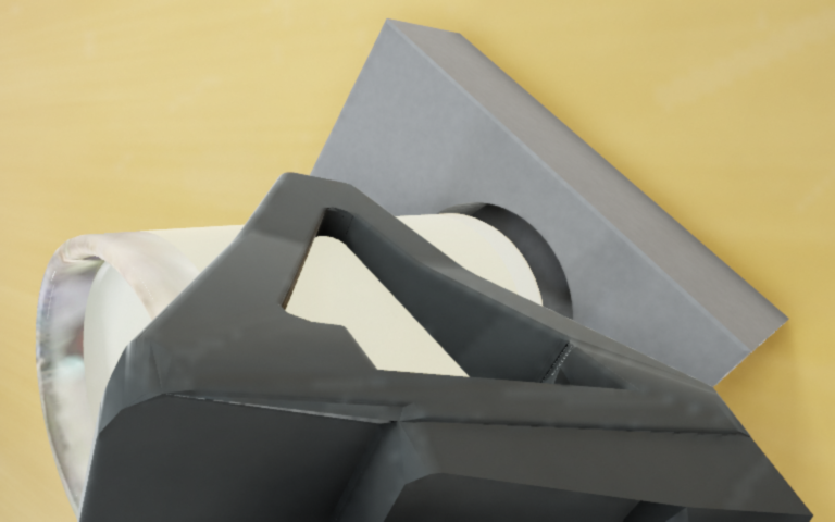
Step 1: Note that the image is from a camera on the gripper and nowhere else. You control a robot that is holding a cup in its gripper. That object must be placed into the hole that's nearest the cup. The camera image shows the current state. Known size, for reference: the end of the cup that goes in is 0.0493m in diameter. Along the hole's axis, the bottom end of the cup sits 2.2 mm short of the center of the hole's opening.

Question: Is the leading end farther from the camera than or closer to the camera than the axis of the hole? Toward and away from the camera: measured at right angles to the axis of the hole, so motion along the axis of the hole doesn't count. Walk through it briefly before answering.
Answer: Leading end at (463, 311), hole at (477, 306)
Gap along the axis ≈ 2.2 mm
Pushed straight in, it lands at (469, 309)
Its miss has a component of 9.3 px farther from the camera
Scale that way ≈ 3.29 px/mm
Offset = 9.3 / 3.29 = 2.8 mm
Answer: farther
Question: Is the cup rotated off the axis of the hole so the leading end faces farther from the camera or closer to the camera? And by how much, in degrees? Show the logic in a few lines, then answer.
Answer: If it were straight, the cup would be seen about 38° from end-on
It's seen about 41° from end-on
Its back end leans 41 - 38 = 3° farther from the camera, so its leading end points closer to the camera
Answer: 3° closer
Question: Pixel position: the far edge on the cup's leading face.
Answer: (399, 331)
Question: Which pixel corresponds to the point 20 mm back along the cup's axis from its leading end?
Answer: (406, 328)
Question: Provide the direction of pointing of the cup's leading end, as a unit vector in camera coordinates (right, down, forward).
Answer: [0.67, -0.13, 0.73]
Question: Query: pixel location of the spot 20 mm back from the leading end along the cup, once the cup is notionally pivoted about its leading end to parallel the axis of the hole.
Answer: (410, 328)
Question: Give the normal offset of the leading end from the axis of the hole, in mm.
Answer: 2.8
